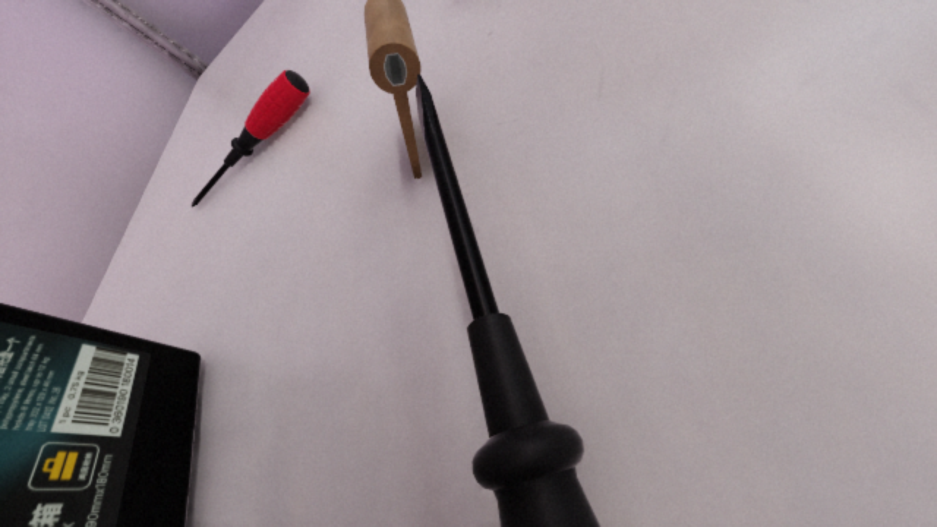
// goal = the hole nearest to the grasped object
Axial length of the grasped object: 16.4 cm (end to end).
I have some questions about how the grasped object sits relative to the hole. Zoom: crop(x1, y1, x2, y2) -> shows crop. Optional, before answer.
crop(300, 0, 500, 200)
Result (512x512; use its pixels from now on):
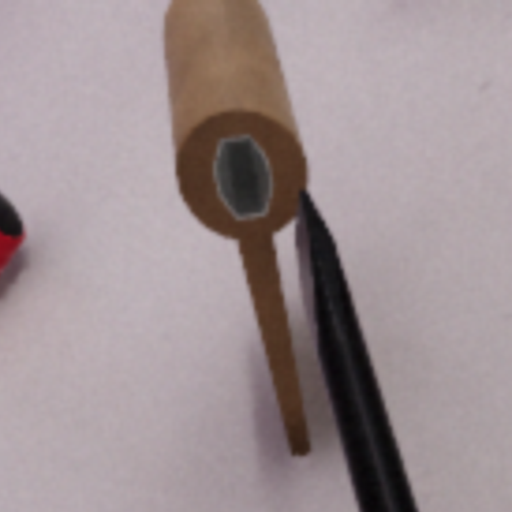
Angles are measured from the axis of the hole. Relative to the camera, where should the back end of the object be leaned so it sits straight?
Toward the camera
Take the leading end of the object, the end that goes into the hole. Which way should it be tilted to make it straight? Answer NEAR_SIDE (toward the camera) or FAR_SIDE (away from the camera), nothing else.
FAR_SIDE
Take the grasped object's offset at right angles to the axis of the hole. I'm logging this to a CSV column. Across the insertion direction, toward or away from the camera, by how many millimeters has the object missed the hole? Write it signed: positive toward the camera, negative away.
8.7
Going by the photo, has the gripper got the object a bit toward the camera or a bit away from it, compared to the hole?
A bit toward the camera, 8.7 mm.
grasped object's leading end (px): (300, 212)
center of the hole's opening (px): (243, 178)
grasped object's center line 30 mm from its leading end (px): (363, 424)
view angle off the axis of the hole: 25°
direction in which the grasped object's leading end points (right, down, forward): [-0.24, -0.83, 0.50]
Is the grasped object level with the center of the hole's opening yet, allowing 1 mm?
no
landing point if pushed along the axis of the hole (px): (272, 96)
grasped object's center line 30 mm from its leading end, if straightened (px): (345, 396)
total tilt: 7°
